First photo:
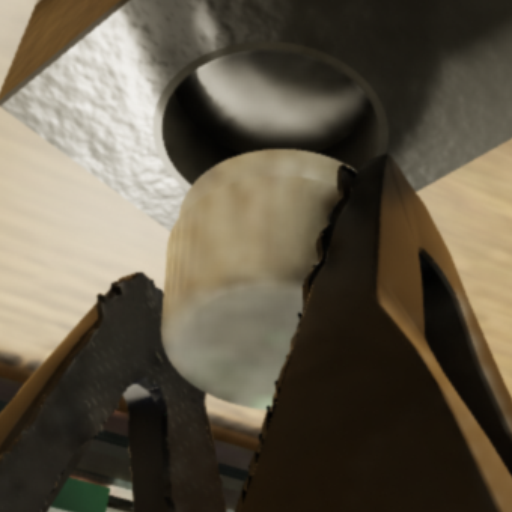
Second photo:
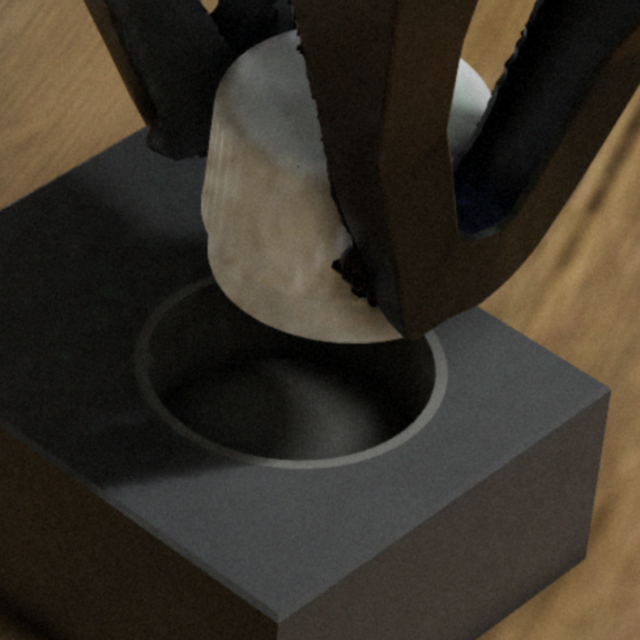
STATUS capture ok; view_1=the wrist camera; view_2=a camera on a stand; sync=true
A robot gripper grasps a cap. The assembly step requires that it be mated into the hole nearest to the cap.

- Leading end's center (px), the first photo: (283, 224)
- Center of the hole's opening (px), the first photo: (270, 137)
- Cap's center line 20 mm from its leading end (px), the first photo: (279, 342)
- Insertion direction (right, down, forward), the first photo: [0.03, -0.68, 0.73]
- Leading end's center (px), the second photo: (342, 259)
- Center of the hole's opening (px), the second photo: (290, 363)
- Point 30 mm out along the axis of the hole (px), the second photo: (307, 141)
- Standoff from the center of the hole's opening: 12.5 mm
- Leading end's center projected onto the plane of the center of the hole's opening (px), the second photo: (335, 348)
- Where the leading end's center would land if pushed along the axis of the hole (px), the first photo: (286, 163)
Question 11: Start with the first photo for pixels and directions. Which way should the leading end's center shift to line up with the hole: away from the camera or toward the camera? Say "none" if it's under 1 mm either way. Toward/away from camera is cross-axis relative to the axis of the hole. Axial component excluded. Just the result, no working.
Toward
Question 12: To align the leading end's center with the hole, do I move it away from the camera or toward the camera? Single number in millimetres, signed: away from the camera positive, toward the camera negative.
-4.9
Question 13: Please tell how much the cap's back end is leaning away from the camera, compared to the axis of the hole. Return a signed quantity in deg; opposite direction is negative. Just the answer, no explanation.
0
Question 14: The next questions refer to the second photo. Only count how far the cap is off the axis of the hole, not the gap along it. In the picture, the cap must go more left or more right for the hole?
More left
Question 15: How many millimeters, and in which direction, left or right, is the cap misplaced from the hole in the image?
4.7 mm, right
